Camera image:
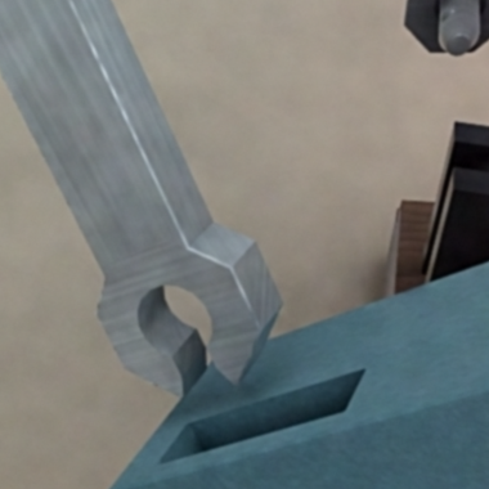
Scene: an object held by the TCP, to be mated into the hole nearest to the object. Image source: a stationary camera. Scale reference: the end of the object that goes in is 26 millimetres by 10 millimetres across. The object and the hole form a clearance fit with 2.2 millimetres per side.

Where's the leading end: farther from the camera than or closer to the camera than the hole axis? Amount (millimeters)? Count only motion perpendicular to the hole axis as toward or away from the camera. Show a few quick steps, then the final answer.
Leading end at (220, 377), hole at (258, 418)
Gap along the axis ≈ 3.8 mm
Pushed straight in, it lands at (230, 397)
Its miss has a component of 30.3 px farther from the camera
Scale that way ≈ 1.91 px/mm
Offset = 30.3 / 1.91 = 15.9 mm
So: Farther, 15.9 mm
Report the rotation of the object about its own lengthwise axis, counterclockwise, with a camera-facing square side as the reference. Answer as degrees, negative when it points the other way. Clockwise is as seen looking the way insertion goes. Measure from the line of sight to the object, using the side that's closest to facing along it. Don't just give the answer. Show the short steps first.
Across its leading end, its midline runs from (185, 386) to (257, 368)
Square to the camera, that would run from (182, 396) to (259, 358)
So it's rolled about 33° clockwise
So: -33
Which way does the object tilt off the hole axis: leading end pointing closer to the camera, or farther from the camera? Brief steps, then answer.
If it were straight, the object would be seen about 75° from end-on
It's seen about 71° from end-on
Its back end leans 75 - 71 = 4° closer to the camera, so its leading end points farther from the camera
So: Farther
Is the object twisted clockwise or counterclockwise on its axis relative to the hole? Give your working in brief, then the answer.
Across its leading end, its midline runs from (185, 386) to (257, 368)
Matched to the hole, that would run from (184, 388) to (259, 365)
So it's rolled about 6° clockwise
So: Clockwise
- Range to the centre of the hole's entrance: 14.9 cm
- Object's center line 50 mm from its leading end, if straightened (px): (80, 89)
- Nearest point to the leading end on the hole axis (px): (247, 396)
